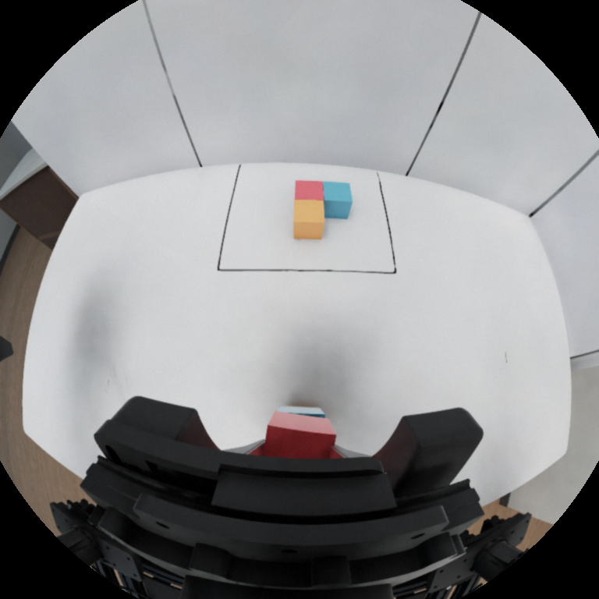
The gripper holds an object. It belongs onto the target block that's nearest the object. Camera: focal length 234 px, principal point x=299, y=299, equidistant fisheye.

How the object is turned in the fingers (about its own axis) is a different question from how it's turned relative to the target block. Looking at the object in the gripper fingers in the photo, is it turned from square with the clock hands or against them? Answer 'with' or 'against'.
with
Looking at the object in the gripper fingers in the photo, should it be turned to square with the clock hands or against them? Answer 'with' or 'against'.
against
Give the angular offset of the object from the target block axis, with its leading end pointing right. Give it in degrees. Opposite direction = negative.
1
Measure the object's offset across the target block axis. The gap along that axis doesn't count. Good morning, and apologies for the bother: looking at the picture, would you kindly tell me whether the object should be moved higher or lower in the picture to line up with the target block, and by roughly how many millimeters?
Lower, by 2.1 mm
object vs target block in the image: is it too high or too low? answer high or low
high
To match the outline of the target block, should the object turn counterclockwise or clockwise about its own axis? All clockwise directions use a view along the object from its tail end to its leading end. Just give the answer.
counterclockwise
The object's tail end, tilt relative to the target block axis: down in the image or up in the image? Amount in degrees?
5° down
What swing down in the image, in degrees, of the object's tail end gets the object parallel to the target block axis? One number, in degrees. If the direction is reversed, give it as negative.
-5
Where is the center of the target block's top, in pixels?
x=299, y=436
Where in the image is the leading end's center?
x=297, y=439
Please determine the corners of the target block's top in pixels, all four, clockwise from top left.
x=276, y=411, x=325, y=414, x=322, y=458, x=273, y=456
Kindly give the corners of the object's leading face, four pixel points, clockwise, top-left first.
x=274, y=410, x=328, y=418, x=319, y=465, x=266, y=457
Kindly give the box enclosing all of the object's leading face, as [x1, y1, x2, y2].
[266, 410, 328, 465]
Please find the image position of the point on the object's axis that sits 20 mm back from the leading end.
x=297, y=449
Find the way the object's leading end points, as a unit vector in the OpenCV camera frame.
[0.00, 0.25, 0.97]
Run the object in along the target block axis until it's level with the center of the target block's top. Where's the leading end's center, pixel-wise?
x=297, y=433
